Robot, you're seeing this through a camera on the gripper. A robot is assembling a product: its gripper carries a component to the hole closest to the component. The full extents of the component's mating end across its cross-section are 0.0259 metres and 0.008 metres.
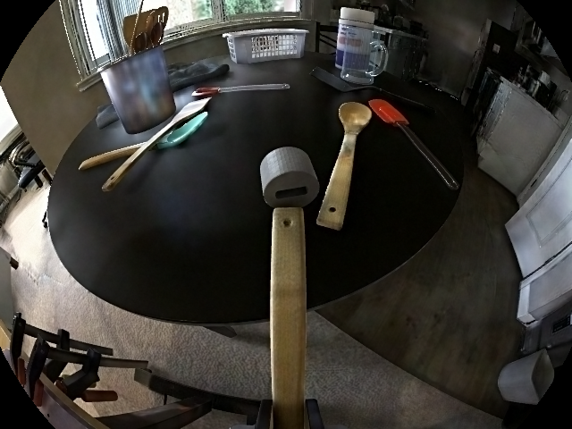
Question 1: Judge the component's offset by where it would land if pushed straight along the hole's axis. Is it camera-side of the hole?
No.
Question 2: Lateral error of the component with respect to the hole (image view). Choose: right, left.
Left
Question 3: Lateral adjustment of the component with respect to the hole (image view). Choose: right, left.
Right
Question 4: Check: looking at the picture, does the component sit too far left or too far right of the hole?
Too far left
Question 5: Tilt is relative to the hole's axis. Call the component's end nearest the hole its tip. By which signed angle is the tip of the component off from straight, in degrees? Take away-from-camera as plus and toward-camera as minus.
+1.7°
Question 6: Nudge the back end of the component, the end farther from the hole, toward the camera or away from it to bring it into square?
Away from it
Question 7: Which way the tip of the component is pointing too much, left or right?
It points too much to the right.
